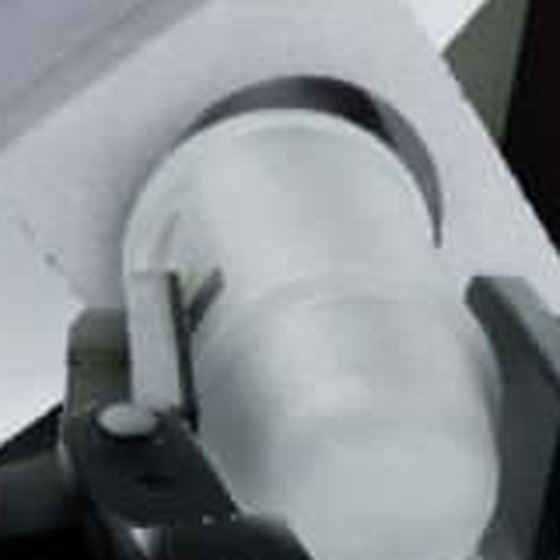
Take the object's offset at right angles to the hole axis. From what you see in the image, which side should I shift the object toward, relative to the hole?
The right
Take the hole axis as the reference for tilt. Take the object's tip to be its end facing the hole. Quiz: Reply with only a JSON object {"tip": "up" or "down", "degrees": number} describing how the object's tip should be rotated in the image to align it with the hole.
{"tip": "down", "degrees": 4}
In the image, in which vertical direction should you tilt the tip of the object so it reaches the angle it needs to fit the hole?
Down
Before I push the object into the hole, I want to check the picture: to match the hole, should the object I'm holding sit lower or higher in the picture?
higher
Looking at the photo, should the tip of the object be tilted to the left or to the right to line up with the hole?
To the left.
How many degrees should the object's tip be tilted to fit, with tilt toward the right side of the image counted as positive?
-6°
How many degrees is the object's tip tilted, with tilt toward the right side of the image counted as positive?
6°
